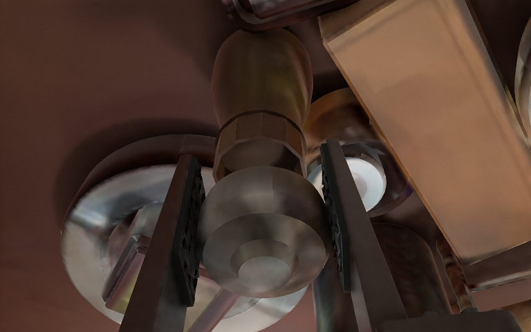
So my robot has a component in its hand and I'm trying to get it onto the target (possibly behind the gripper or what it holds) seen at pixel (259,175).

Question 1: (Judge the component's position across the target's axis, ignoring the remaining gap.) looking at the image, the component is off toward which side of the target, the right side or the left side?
the right side
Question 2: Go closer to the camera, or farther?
Farther.
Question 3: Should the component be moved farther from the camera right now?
Yes
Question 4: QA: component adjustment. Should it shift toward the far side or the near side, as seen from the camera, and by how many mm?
Far side, 6 mm
